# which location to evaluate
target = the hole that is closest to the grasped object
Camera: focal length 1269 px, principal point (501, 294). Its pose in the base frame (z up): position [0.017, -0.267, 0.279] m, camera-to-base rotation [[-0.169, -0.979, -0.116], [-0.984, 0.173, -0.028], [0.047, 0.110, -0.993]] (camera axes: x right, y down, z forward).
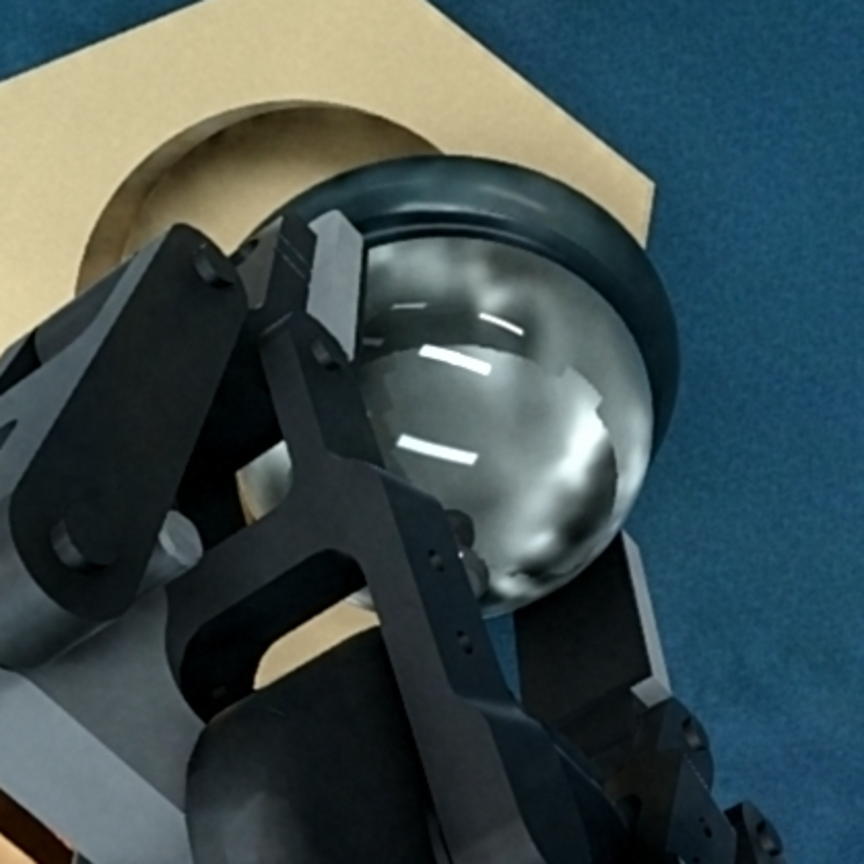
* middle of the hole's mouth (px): (301, 327)
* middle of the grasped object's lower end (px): (440, 375)
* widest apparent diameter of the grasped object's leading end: 482 px
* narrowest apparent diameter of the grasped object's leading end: 408 px
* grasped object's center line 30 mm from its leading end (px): (446, 481)
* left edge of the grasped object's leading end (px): (196, 380)
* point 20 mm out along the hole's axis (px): (288, 343)
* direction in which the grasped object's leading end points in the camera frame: [-0.07, -0.48, 0.88]
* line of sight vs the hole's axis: 10 deg
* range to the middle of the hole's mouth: 23.7 cm
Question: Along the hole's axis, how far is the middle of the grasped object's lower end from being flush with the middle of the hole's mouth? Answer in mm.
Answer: Hard to tell when looking along the axis: roughly 8 to 33 mm. A side view would help.
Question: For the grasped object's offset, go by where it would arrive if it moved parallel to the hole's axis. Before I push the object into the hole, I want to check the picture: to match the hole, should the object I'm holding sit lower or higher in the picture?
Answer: higher
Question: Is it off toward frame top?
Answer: No
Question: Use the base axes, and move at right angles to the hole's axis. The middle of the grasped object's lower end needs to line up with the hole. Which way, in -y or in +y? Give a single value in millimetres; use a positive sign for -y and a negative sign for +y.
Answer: -24.3
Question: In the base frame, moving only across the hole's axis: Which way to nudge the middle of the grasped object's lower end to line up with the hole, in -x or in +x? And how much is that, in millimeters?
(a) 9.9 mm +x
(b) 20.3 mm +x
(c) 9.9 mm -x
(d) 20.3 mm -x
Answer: a
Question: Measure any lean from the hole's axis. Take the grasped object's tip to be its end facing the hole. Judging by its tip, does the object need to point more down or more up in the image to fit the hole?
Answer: down
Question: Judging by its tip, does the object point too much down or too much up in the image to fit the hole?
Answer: up
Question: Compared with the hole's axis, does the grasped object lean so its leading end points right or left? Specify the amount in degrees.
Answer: left, 2 deg
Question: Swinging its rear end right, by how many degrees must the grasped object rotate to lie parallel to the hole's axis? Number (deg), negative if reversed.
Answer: -2
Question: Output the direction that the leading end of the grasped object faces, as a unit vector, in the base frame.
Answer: [0.38, -0.04, -0.93]
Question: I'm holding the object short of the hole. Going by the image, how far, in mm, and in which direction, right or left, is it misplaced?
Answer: 25.6 mm, right
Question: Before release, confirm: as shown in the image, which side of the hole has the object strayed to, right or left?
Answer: Right
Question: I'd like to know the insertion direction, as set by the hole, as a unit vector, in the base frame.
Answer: [0.00, 0.00, -1.00]
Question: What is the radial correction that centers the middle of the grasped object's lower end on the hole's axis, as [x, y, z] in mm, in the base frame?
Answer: [9.9, 24.3, 0.0]
